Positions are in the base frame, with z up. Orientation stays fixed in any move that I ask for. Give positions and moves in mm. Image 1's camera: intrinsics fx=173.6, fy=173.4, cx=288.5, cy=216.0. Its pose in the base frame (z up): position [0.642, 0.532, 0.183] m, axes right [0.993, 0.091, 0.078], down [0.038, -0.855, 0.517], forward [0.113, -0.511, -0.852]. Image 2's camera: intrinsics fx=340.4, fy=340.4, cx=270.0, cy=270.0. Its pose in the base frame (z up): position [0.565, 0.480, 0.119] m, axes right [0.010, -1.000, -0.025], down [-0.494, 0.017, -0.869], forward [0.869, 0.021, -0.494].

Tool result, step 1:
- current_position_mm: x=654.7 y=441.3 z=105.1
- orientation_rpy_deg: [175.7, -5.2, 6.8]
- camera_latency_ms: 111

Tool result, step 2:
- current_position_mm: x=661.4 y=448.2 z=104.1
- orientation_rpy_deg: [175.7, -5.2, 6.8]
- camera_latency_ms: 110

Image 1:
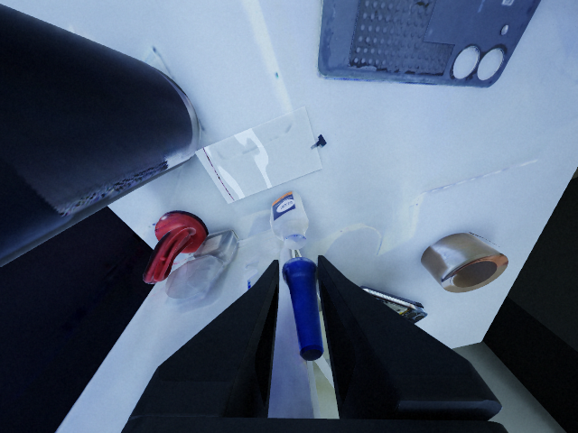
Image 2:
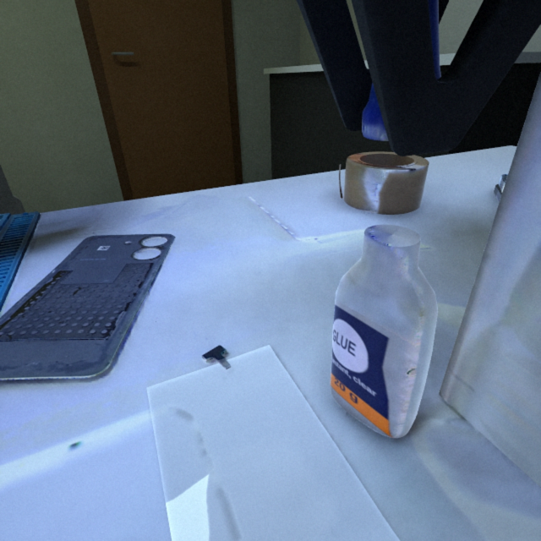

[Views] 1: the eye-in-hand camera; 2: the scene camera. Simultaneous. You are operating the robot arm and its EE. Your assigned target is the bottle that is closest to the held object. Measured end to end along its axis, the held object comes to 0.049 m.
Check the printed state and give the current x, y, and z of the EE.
x=661.4 y=448.2 z=104.1

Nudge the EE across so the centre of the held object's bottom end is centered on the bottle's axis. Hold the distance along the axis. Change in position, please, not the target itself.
x=0.9 y=-1.9 z=0.0
